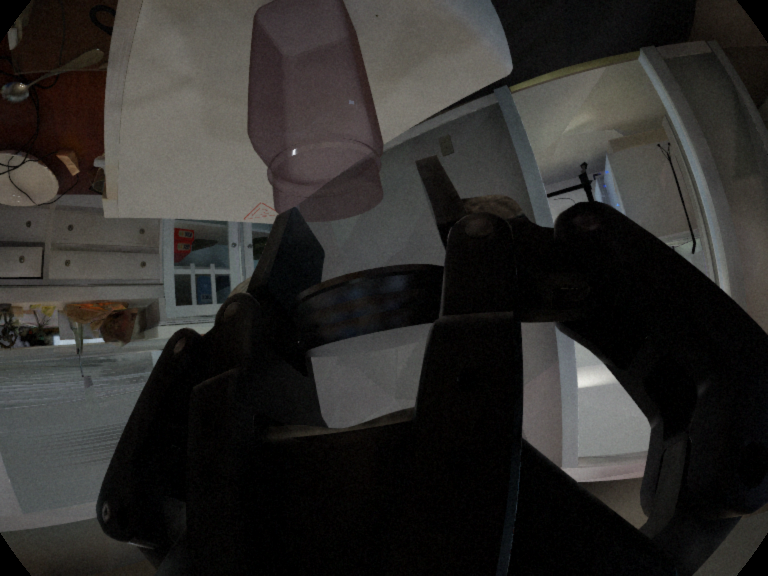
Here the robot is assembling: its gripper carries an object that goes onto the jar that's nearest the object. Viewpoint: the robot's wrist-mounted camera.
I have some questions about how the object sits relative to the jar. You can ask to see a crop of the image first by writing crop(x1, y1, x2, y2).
crop(120, 70, 490, 440)
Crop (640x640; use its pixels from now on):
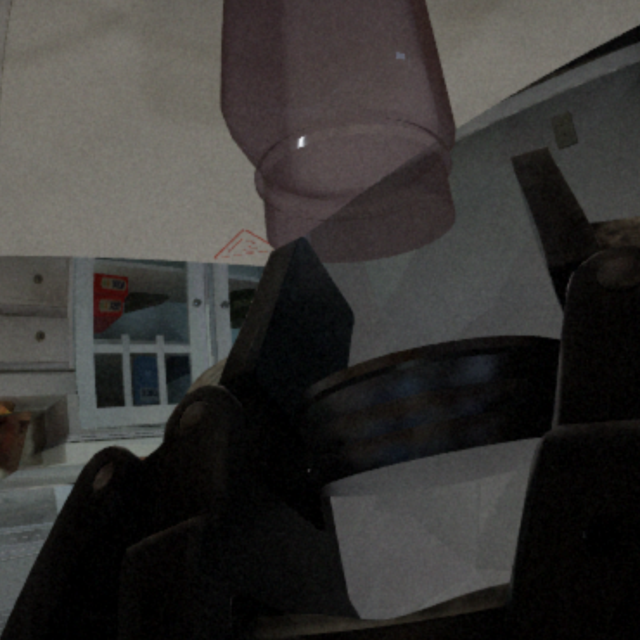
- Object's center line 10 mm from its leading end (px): (452, 458)
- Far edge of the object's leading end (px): (438, 423)
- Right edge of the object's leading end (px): (581, 368)
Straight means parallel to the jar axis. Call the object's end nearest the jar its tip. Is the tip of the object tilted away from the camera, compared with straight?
Yes
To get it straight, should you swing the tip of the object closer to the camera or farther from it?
closer
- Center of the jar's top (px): (362, 230)
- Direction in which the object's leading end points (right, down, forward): [-0.19, -0.94, 0.27]
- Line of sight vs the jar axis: 68°
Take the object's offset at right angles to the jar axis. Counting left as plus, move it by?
10 mm
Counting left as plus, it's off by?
-10 mm
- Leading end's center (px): (440, 392)
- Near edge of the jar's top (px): (352, 188)
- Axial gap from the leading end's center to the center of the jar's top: 35 mm
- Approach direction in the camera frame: [-0.14, -0.99, 0.09]
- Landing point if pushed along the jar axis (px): (410, 181)
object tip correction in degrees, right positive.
2
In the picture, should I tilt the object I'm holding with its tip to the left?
No
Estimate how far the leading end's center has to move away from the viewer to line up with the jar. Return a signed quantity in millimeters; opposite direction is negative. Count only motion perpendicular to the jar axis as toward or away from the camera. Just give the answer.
19
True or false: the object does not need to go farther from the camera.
False
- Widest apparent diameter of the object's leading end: 296 px
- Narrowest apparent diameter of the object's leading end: 79 px
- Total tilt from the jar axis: 11°
